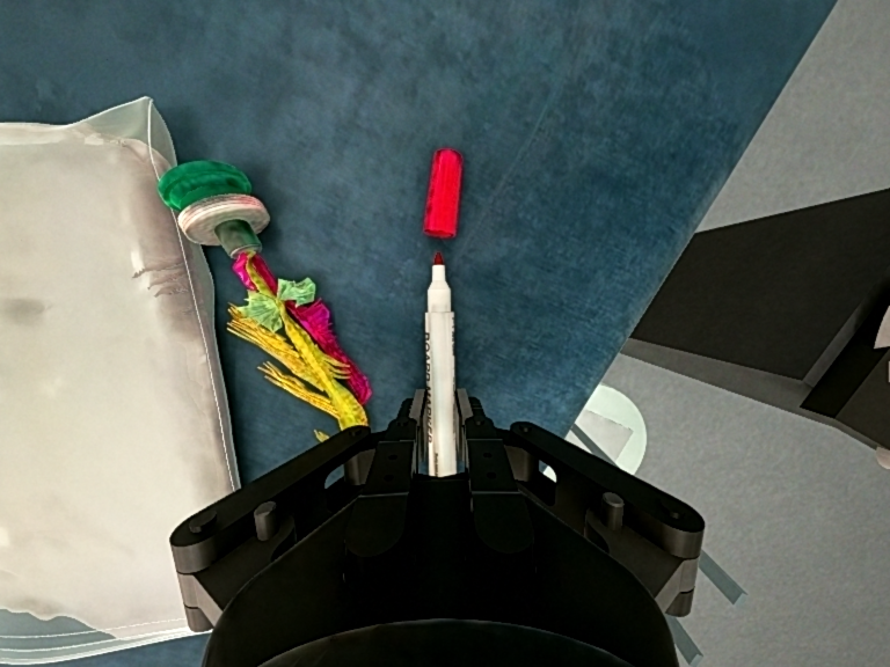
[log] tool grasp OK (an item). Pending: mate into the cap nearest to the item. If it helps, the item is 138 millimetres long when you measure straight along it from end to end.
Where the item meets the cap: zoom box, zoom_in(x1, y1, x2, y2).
zoom_in(380, 220, 500, 340)
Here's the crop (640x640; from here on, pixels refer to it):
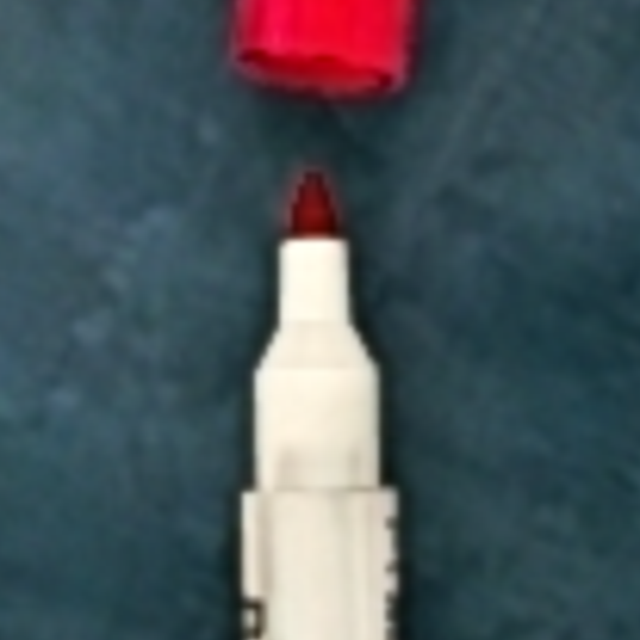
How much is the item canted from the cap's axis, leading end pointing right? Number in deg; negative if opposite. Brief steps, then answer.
Leading end at [312, 173]
30 mm back along its center line: [318, 470]
If it were straight, that would be at [277, 468]
The difference has a component of 40.8 px right
At about 9.74 px/mm, that's 40.8 / 9.74 = 4.2 mm
Its back end leans asin(4.2 / 30) = 8° that way, so its leading end points left
So: -8
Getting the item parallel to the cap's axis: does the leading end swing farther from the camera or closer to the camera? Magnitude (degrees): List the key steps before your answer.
If it were straight, the item would be seen about 82° from end-on
It's seen about 78° from end-on
Its back end leans 82 - 78 = 4° closer to the camera, so its leading end points farther from the camera
So: Closer, 4 deg
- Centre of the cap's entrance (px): [318, 73]
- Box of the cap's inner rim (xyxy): [255, 57, 381, 88]
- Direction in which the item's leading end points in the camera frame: [-0.02, -1.00, -0.09]
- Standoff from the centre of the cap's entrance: 10.0 mm
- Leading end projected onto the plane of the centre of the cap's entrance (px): [324, 70]
